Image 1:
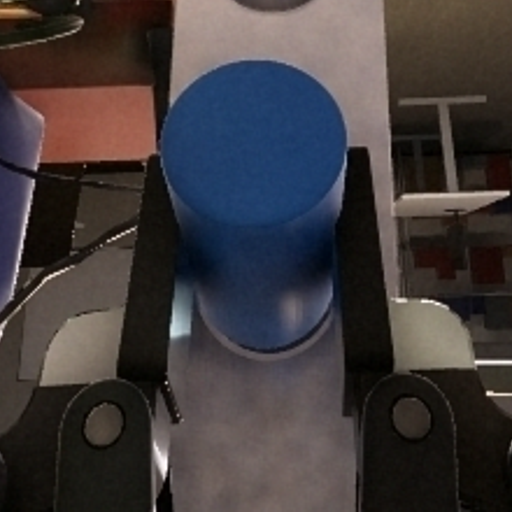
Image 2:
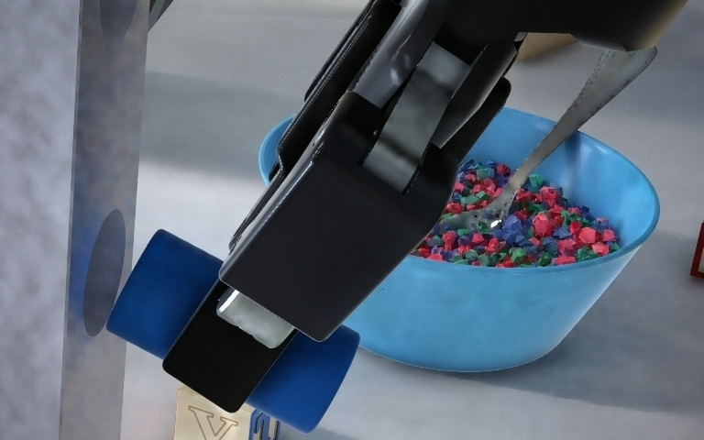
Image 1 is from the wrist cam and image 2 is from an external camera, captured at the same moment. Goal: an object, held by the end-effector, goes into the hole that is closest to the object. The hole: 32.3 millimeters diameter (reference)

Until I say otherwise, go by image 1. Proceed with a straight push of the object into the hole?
No. Tilt the object's back end 20° toward the bottom of the picture, pivoting on its leading end. Then push it straight in.
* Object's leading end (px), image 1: (265, 275)
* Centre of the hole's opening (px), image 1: (268, 276)
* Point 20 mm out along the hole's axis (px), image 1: (266, 275)
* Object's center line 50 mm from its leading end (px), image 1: (255, 157)
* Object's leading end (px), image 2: (131, 277)
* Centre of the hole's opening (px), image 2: (105, 273)
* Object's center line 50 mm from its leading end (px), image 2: (308, 371)
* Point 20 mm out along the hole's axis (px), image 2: (182, 287)
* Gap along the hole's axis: 6.7 mm
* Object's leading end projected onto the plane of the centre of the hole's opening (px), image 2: (105, 272)
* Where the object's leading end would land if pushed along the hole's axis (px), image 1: (265, 275)
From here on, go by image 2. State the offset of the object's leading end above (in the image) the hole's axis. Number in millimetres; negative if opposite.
0.1
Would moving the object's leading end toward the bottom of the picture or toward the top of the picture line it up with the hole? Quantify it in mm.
Down, 0.1 mm
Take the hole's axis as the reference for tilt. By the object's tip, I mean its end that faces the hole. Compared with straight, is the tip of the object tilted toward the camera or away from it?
The tip is tilted 11° toward the camera.
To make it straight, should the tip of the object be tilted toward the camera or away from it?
The tip should be tilted 11° away from the camera.
